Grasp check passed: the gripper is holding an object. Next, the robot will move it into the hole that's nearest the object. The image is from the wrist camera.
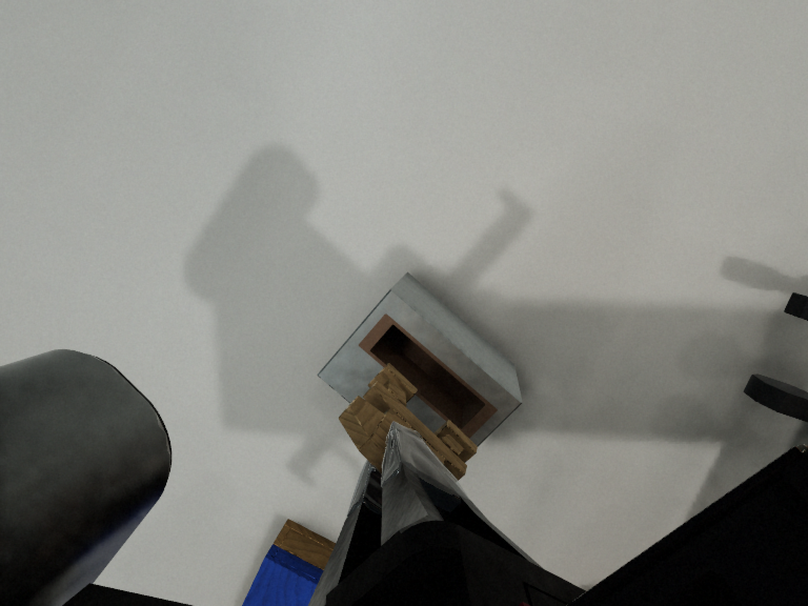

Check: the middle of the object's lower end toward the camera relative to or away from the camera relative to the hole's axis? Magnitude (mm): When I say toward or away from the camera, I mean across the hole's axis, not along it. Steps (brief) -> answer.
Leading end at [423, 413], hole at [427, 377]
Gap along the axis ≈ 17.7 mm
Pushed straight in, it lands at [428, 395]
Its miss has a component of 17.6 px away from the camera
Scale that way ≈ 2.28 px/mm
Offset = 17.6 / 2.28 = 7.7 mm
So: Away, 7.7 mm
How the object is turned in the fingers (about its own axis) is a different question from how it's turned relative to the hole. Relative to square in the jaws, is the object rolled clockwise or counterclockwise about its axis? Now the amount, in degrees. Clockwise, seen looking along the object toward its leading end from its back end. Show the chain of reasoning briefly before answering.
Across its leading end, its midline runs from [380, 371] to [468, 455]
Square in the fingers, that would run from [379, 372] to [468, 454]
So it's rolled about 1° clockwise
So: Clockwise, 1 degree
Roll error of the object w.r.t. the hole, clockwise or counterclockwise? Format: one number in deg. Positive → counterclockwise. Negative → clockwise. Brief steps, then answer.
Across its leading end, its midline runs from [380, 371] to [468, 455]
Matched to the hole, that would run from [378, 372] to [469, 453]
So it's rolled about 2° clockwise
So: -2
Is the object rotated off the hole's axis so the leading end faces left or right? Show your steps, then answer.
Leading end at [423, 413]
10 mm back along its center line: [418, 425]
If it were straight, that would be at [421, 424]
The difference has a component of 2.3 px left
At about 2.78 px/mm, that's 2.3 / 2.78 = 0.8 mm
Its back end leans asin(0.8 / 10) = 5° that way, so its leading end points right
So: Right
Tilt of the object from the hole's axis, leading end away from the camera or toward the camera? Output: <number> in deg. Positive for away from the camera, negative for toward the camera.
-3
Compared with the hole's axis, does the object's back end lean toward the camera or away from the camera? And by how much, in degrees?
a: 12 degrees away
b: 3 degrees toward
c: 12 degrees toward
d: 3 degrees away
d
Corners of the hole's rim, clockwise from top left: [392, 324], [486, 404], [461, 429], [369, 350]
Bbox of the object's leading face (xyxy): [371, 362, 478, 463]
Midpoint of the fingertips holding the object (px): [400, 439]
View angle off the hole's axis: 20 degrees
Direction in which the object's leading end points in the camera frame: [0.24, -0.23, 0.94]
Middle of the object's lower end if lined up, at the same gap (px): [422, 393]
